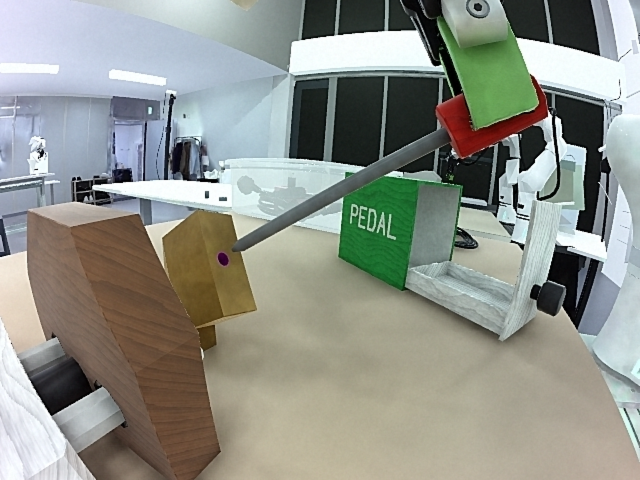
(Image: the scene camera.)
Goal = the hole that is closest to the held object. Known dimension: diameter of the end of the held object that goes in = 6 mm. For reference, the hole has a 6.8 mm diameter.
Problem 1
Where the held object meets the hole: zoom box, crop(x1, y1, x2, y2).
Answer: crop(200, 190, 300, 290)
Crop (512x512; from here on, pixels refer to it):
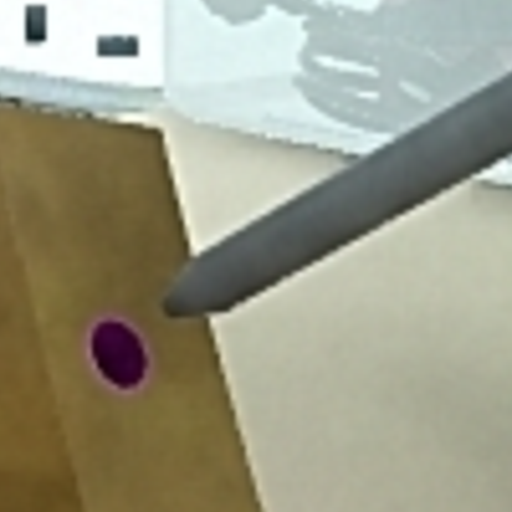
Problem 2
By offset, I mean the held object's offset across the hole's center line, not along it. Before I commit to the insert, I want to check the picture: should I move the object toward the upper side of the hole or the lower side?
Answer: Move it toward the lower side in the picture.
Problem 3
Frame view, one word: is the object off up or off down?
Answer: up
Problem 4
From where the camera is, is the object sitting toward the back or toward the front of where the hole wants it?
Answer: back
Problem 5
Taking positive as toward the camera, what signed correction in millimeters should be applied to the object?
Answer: +2.4 mm
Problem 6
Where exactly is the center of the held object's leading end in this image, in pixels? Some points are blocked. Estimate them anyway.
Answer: (168, 308)
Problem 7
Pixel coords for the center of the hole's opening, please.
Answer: (119, 353)
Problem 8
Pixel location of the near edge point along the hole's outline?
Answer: (97, 365)
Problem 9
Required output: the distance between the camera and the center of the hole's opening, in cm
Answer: 14.7 cm
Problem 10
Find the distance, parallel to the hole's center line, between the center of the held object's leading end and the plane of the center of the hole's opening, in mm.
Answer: 6.3 mm
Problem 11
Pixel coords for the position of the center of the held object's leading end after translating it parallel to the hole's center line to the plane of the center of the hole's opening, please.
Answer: (126, 331)
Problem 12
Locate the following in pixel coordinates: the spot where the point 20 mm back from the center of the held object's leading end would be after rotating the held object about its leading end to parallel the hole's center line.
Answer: (320, 225)
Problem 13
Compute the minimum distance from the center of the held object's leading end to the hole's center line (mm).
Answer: 2.8 mm
